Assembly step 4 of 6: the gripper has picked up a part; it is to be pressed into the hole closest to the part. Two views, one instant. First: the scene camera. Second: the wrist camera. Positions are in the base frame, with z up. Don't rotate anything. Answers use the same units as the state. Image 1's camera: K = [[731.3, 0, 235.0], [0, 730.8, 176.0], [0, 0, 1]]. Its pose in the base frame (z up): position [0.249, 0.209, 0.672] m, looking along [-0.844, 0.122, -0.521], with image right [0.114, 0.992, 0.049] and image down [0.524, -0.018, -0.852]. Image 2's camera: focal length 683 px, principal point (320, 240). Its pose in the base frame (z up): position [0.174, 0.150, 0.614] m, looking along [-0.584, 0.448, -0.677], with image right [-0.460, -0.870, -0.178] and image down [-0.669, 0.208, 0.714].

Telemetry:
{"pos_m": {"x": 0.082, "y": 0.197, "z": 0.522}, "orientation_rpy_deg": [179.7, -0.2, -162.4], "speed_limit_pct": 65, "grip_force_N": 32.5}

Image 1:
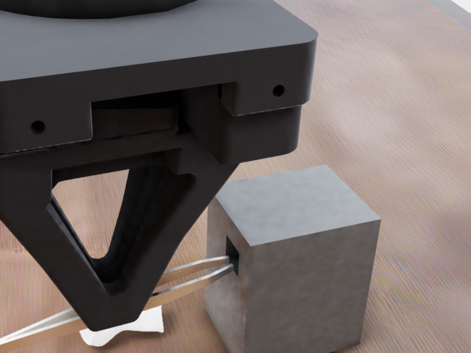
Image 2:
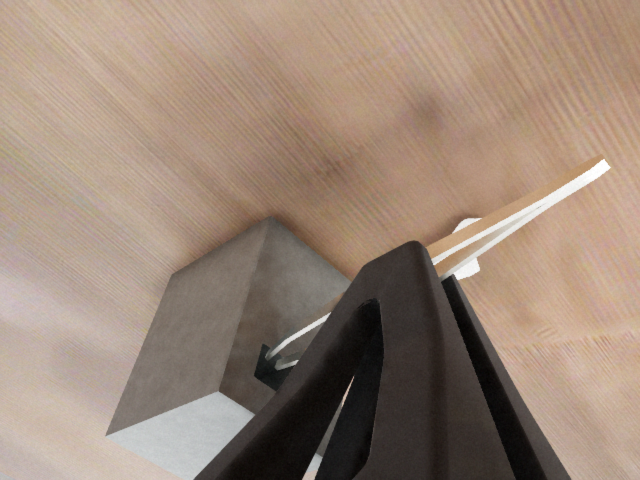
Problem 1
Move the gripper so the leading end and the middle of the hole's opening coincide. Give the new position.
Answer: {"x": 0.079, "y": 0.198, "z": 0.523}
